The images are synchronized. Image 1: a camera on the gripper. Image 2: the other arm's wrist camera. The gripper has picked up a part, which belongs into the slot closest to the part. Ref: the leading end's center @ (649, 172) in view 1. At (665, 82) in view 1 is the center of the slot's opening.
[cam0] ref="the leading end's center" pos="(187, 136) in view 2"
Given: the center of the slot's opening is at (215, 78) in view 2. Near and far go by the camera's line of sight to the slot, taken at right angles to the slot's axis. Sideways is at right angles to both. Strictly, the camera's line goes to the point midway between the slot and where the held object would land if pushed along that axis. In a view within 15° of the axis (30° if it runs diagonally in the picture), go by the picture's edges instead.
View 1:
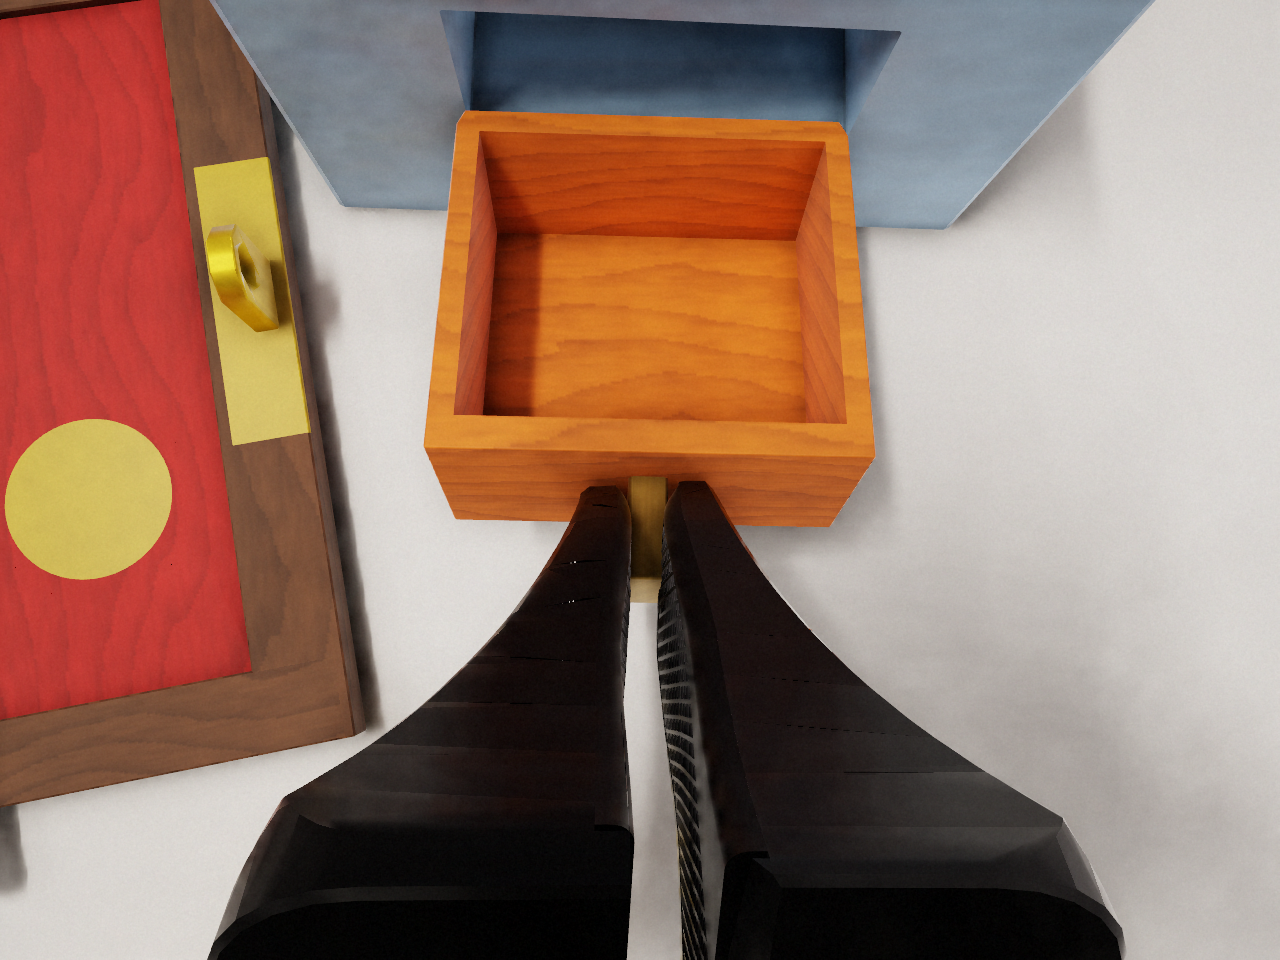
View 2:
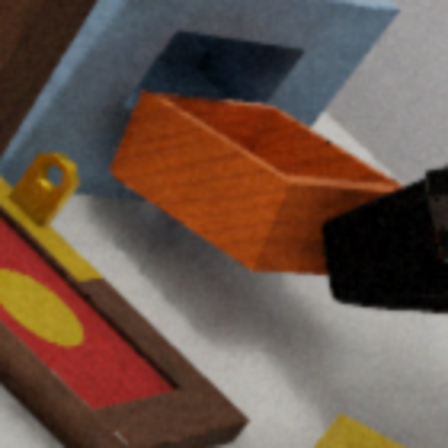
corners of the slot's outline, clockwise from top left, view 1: (438, 9), (902, 31), (845, 140), (469, 124)
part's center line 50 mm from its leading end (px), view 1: (646, 483)
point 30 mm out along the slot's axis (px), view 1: (660, 301)
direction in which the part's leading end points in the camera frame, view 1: [0.01, -0.93, 0.37]
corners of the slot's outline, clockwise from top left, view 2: (177, 30), (306, 50), (251, 123), (122, 106)
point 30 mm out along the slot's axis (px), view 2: (287, 154)
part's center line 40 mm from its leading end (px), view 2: (302, 210)
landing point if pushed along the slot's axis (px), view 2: (177, 125)
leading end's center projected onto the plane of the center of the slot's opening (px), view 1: (650, 145)
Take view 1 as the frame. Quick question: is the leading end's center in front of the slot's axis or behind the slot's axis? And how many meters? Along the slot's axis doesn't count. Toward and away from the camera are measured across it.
behind, 0.0174 m
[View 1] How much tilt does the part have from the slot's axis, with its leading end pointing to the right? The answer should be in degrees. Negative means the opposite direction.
-1
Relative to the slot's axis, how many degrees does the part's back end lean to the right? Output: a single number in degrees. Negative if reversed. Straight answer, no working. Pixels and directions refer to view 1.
1
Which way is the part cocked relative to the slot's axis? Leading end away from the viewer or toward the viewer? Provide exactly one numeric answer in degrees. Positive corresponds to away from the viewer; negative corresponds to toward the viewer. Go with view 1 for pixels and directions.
14
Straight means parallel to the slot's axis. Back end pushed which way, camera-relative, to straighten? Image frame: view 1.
Away from the camera.
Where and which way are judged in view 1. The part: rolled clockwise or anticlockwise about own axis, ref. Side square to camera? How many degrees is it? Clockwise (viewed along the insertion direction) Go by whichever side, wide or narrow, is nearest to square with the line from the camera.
clockwise, 2°
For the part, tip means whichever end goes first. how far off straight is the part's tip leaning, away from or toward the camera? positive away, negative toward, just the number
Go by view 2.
+6°
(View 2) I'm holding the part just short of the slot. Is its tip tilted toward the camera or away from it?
Away from the camera.
